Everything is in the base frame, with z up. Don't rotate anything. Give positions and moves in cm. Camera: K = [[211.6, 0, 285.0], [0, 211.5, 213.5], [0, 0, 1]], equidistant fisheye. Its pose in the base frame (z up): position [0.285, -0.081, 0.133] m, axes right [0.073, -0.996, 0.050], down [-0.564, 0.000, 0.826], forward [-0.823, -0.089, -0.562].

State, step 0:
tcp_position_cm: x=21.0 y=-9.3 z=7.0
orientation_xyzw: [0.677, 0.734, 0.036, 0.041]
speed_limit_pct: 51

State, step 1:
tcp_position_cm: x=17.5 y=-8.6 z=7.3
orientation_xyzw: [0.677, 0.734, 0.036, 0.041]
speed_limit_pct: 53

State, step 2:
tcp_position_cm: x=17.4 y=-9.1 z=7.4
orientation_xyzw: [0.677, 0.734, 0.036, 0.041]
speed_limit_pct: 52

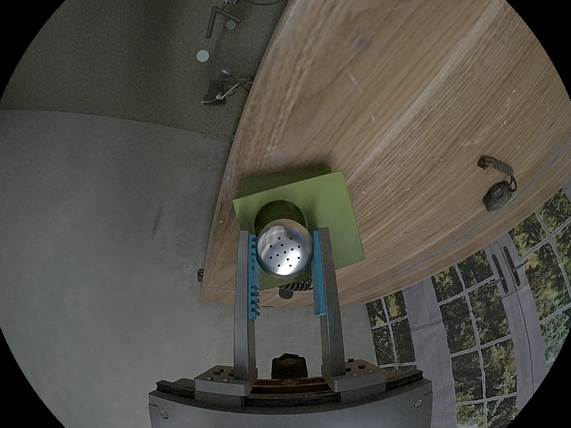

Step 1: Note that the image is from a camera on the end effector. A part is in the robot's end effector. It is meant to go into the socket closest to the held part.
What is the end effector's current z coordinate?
7.4
